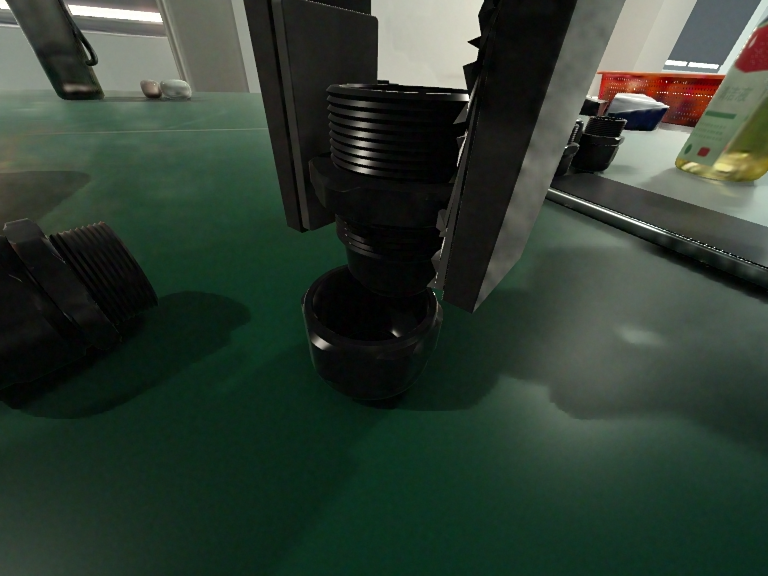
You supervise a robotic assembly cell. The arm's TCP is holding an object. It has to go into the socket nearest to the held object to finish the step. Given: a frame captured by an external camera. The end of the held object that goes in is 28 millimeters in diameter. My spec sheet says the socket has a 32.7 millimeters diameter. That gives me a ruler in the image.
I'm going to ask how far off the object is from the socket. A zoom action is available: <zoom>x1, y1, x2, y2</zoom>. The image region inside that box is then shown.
<zoom>230, 40, 600, 410</zoom>
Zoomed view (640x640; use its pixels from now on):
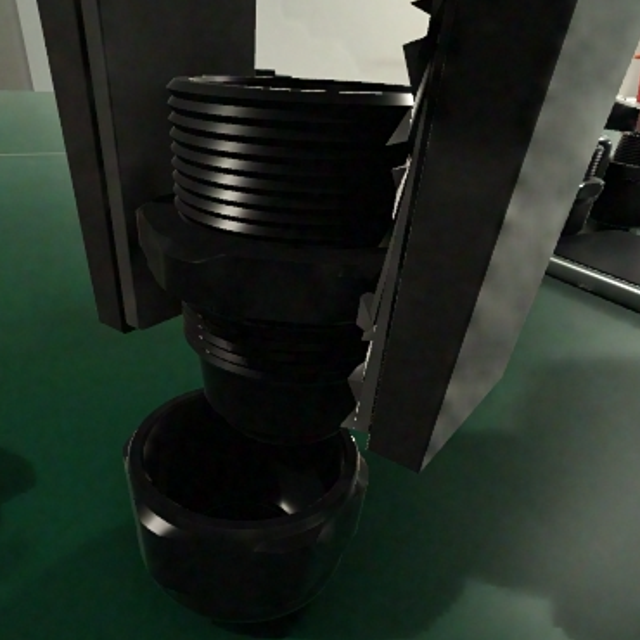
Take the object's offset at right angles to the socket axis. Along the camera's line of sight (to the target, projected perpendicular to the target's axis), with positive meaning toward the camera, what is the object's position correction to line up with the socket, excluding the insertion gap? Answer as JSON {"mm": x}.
{"mm": 5.4}
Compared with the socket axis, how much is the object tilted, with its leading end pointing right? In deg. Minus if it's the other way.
0
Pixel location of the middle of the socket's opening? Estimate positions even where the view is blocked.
[244, 443]
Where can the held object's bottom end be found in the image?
[285, 408]
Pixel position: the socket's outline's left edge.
[144, 438]
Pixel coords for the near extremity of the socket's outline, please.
[237, 518]
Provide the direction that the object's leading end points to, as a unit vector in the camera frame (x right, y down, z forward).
[-0.04, 0.80, 0.60]
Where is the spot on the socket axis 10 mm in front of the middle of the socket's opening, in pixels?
[245, 393]
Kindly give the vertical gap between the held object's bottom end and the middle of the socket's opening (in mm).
3.7
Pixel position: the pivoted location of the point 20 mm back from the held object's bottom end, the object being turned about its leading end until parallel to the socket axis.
[294, 296]
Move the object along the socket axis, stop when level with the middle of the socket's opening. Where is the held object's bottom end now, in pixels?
[284, 426]
